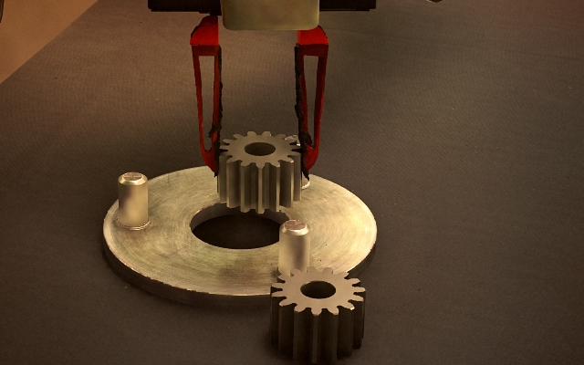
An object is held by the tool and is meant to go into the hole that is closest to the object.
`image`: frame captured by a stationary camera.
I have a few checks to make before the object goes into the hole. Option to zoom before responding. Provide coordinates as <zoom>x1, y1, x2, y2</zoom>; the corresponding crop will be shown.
<zoom>140, 40, 400, 300</zoom>
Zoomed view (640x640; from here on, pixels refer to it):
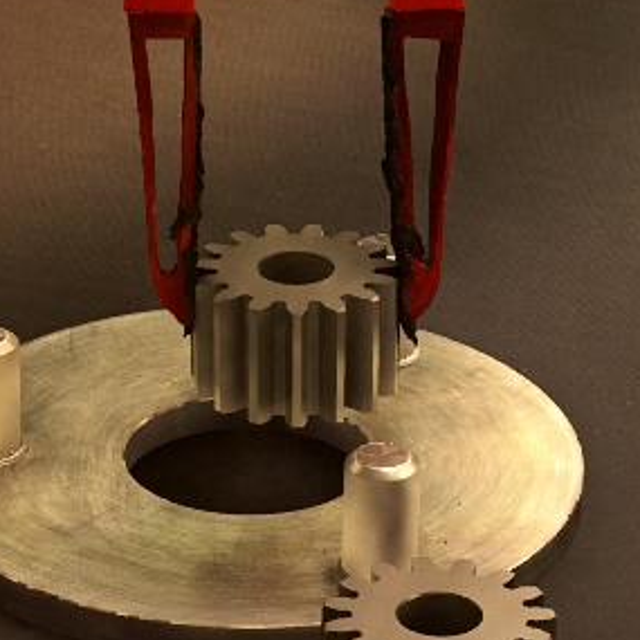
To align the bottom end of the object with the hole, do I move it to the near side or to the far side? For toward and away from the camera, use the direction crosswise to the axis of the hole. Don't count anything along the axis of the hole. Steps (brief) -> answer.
Bottom at (295, 379), hole at (248, 453)
Gap along the axis ≈ 15.1 mm
Pushed straight in, it lands at (293, 444)
Its miss has a component of 8.7 px to the far side
Scale that way ≈ 2.32 px/mm
Offset = 8.7 / 2.32 = 3.8 mm
Answer: Near side
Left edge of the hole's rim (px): (123, 451)
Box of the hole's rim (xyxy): [123, 395, 371, 513]
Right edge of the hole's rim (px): (373, 454)
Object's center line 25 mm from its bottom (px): (295, 268)
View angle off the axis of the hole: 62°
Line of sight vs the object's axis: 63°
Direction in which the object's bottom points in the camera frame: [-0.01, 0.89, 0.45]
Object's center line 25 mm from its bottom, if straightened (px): (297, 268)
